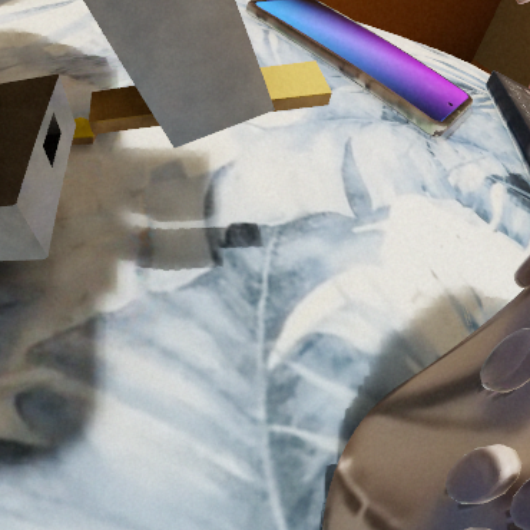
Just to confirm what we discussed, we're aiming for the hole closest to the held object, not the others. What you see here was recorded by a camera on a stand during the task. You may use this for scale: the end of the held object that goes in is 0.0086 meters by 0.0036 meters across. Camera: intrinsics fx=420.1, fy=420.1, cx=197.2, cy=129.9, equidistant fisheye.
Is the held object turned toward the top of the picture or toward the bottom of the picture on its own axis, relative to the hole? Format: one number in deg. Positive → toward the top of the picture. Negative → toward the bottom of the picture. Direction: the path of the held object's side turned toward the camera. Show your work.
Across its leading end, its midline runs from (90, 128) to (91, 98)
Matched to the hole, that would run from (90, 125) to (92, 101)
So it's rolled about 12° toward the bottom of the picture
Answer: -12
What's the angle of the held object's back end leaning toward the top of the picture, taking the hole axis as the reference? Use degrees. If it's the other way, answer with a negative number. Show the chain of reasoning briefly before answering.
Leading end at (91, 113)
30 mm back along its center line: (245, 92)
If it were straight, that would be at (247, 93)
The difference has a component of 2.0 px toward the top of the picture
At about 5.21 px/mm, that's 2.0 / 5.21 = 0.4 mm
Its back end leans asin(0.4 / 30) = 1° that way, so its leading end points toward the bottom of the picture
Answer: 1
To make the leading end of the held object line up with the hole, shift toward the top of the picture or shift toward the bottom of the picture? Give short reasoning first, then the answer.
Leading end at (91, 113), hole at (52, 139)
Gap along the axis ≈ 8.6 mm
Pushed straight in, it lands at (50, 118)
Its miss has a component of 20.7 px toward the top of the picture
Scale that way ≈ 5.1 px/mm
Offset = 20.7 / 5.1 = 4.1 mm
Answer: down
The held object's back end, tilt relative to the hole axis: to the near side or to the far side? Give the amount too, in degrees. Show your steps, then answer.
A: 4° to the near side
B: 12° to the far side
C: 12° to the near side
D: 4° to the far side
If it were straight, the held object would be seen about 76° from end-on
It's seen about 80° from end-on
Its back end leans 80 - 76 = 4° to the far side, so its leading end points to the near side
Answer: D
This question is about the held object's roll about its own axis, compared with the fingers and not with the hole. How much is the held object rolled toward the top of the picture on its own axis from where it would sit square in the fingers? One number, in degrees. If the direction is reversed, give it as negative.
-11
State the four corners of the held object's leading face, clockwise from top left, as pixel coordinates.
(89, 92), (93, 104), (93, 134), (88, 122)
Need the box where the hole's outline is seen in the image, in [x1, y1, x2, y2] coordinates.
[42, 112, 61, 168]
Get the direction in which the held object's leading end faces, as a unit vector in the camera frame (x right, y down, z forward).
[-0.99, 0.14, -0.07]
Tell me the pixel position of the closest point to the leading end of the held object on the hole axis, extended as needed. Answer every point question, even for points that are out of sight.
(93, 134)
